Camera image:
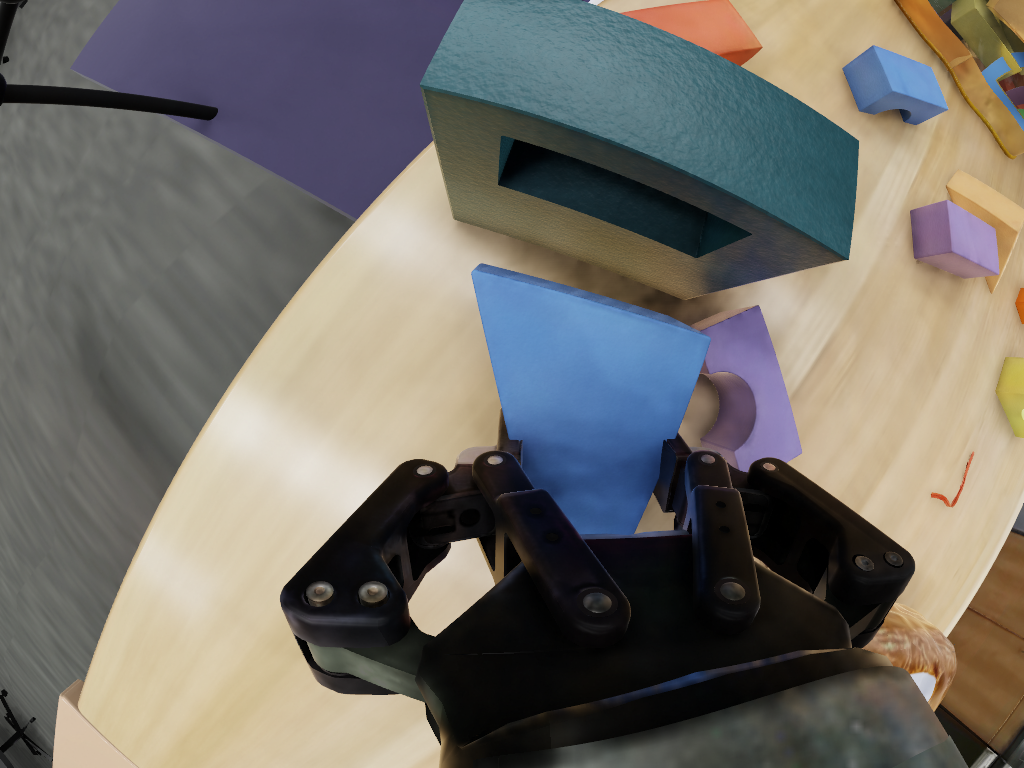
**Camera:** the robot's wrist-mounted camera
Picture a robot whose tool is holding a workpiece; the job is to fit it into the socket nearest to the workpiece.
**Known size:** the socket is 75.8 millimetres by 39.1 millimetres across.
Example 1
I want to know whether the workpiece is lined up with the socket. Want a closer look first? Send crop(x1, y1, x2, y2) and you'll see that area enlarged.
crop(360, 40, 940, 620)
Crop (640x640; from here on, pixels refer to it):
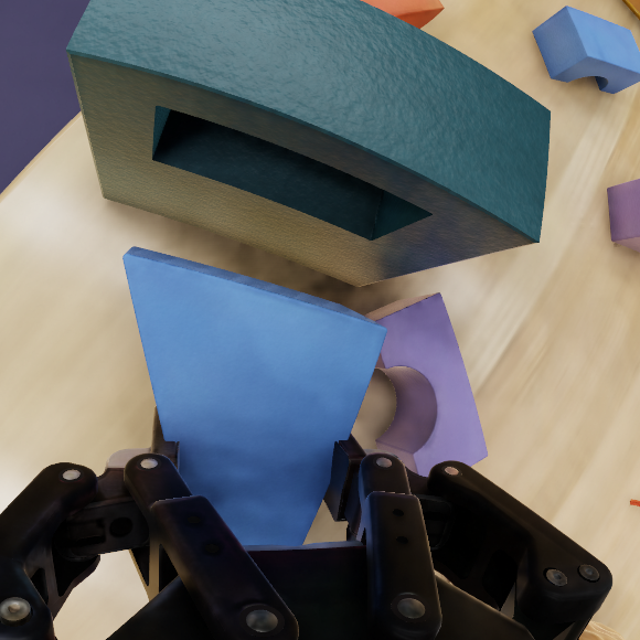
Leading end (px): (252, 281)
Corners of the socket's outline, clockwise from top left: (155, 104), (433, 214), (371, 241), (151, 160)
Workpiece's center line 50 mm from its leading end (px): (205, 436)
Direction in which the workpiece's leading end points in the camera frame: [0.25, -0.92, -0.29]
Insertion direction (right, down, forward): [0.31, -0.95, -0.05]

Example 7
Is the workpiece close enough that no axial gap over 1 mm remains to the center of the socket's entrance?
No
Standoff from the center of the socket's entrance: 28.9 mm
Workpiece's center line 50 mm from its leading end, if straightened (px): (199, 446)
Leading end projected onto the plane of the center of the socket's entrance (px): (279, 192)

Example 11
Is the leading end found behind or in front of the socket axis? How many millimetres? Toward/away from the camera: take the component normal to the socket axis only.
Behind, 10.4 mm

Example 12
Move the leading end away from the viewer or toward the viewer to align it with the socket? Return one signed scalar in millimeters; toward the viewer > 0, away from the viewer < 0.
+10.4

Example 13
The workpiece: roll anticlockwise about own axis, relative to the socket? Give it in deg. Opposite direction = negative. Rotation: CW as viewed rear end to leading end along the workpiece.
-2

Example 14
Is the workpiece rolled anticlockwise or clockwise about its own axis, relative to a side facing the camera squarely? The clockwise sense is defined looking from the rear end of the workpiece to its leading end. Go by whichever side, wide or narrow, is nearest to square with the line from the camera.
Clockwise

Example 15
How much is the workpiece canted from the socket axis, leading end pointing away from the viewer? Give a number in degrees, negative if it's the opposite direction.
-14

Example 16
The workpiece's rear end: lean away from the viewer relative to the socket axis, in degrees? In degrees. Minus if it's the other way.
+14
